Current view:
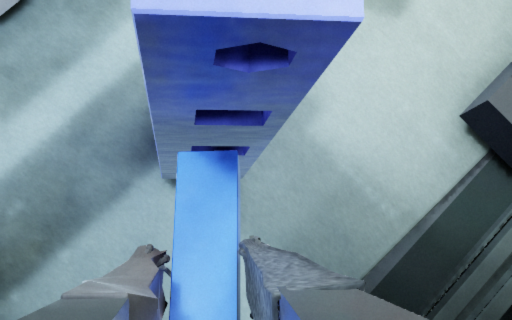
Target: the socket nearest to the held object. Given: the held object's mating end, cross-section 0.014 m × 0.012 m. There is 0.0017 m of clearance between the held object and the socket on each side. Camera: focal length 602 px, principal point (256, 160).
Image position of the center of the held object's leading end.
(210, 161)
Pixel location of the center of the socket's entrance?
(231, 118)
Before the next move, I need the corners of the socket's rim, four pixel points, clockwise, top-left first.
(196, 109), (272, 110), (263, 125), (194, 124)
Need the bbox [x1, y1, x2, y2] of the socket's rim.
[194, 109, 272, 125]
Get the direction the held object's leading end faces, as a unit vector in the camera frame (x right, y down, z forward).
[-0.01, -0.89, 0.45]
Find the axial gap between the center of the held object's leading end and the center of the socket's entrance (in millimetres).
10 mm
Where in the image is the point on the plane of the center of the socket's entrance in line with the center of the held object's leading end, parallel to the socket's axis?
(209, 120)
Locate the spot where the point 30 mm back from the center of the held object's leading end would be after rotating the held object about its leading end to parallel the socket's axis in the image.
(210, 289)
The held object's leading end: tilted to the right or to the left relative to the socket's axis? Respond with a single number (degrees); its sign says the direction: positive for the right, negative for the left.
1
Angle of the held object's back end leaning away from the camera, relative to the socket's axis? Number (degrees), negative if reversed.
-17
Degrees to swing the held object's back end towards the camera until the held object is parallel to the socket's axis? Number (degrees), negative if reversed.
-17
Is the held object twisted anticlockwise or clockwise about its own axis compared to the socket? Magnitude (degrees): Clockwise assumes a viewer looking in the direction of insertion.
Anticlockwise, 9°
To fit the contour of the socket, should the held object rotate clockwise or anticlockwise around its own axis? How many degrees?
Clockwise, 9°
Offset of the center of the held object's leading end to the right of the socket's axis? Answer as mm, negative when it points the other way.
-5
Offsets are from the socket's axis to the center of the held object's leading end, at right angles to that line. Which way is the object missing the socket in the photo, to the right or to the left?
It's missing it to the left.
